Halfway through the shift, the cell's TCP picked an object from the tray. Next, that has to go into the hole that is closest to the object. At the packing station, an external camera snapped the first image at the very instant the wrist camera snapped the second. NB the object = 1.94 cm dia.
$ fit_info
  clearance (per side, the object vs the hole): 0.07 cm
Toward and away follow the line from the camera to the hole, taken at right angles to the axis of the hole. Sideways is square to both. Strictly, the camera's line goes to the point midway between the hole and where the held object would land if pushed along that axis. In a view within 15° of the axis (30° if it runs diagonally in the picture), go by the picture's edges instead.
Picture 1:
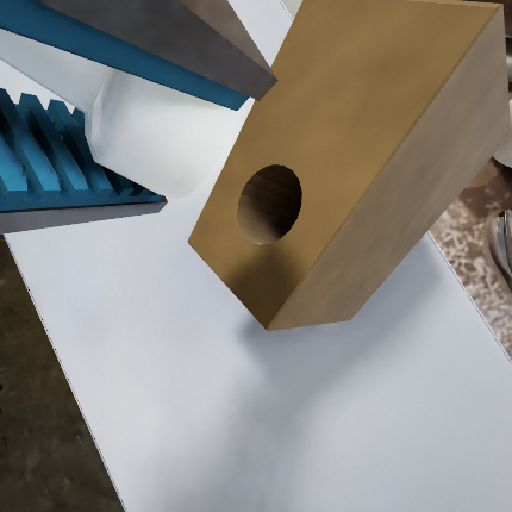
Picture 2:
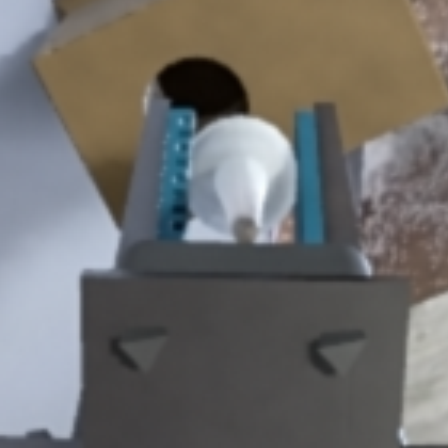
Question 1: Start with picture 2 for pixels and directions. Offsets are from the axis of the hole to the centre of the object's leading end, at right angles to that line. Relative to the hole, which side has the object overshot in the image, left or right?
Right
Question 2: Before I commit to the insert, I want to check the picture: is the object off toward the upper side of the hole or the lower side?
It's off toward the lower side in the picture.
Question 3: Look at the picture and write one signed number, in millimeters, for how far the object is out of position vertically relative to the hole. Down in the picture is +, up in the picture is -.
+3.1 mm
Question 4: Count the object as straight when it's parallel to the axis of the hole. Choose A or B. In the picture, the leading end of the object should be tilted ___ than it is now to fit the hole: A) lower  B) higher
B
